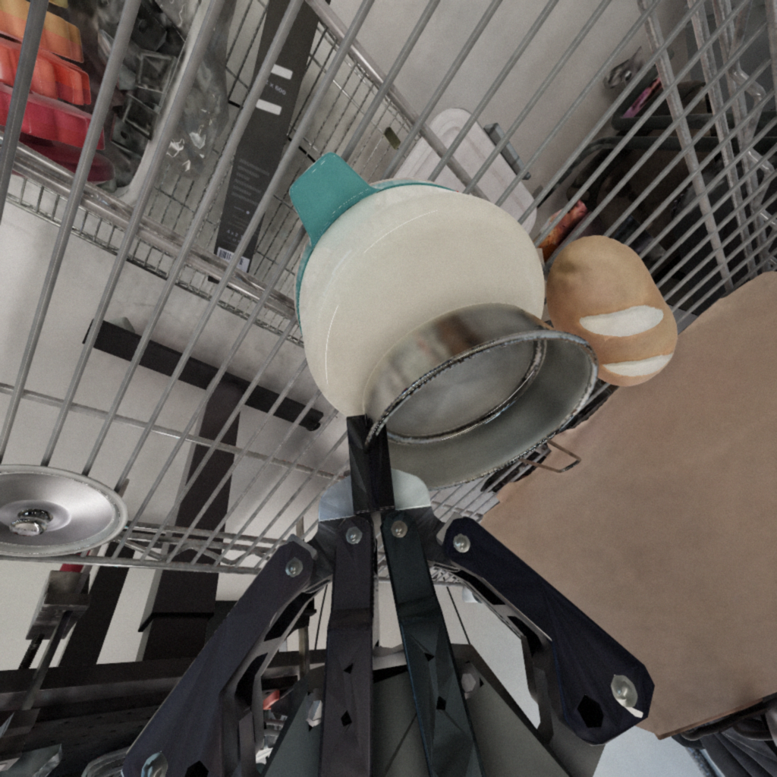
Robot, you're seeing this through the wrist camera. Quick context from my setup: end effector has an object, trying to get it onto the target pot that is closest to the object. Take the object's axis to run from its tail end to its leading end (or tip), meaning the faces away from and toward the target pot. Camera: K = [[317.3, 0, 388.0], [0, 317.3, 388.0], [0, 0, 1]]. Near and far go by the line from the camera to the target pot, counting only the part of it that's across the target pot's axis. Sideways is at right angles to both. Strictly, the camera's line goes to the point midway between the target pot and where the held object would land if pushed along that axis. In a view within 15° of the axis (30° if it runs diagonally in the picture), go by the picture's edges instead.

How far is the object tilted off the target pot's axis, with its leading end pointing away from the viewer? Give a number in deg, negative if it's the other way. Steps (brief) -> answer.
Leading end at [452, 382]
20 mm back along its center line: [472, 415]
If it were straight, that would be at [473, 408]
The difference has a component of 5.3 px away from the viewer
At about 1.54 px/mm, that's 5.3 / 1.54 = 3.4 mm
Its tail end leans asin(3.4 / 20) = 10° that way, so its leading end points toward the viewer
Final answer: -10
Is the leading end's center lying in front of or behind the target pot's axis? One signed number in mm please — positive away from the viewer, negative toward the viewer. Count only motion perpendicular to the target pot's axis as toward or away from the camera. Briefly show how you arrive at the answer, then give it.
Leading end at [452, 382], target pot at [437, 344]
Gap along the axis ≈ 12.8 mm
Pushed straight on, it lands at [441, 367]
Its miss has a component of 20.4 px away from the viewer
Scale that way ≈ 1.6 px/mm
Offset = 20.4 / 1.6 = 12.7 mm
Final answer: 12.7
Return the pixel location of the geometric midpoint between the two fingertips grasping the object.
[367, 424]
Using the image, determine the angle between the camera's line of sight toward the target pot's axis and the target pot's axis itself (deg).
38
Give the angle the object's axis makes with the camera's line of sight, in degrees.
55
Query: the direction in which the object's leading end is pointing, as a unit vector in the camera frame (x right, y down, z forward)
[-0.29, -0.72, 0.63]
